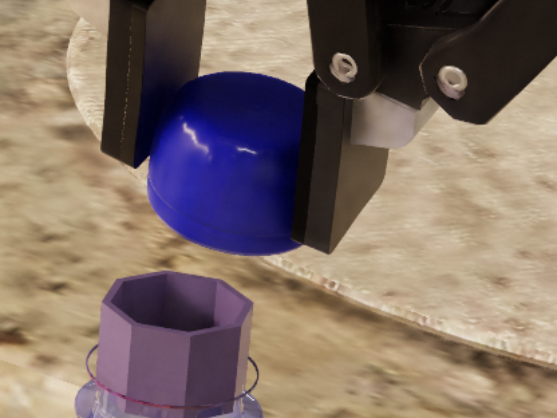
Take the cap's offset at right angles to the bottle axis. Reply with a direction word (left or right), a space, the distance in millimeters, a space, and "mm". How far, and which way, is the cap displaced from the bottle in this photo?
right 8.1 mm
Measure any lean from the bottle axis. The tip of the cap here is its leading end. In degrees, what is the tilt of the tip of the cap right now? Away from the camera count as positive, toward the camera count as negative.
+9°
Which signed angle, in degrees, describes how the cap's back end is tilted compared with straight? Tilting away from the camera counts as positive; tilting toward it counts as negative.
-9°
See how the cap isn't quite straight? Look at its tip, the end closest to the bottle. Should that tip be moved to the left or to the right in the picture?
Right
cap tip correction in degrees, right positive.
6
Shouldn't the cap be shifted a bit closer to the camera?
Yes
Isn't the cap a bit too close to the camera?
No
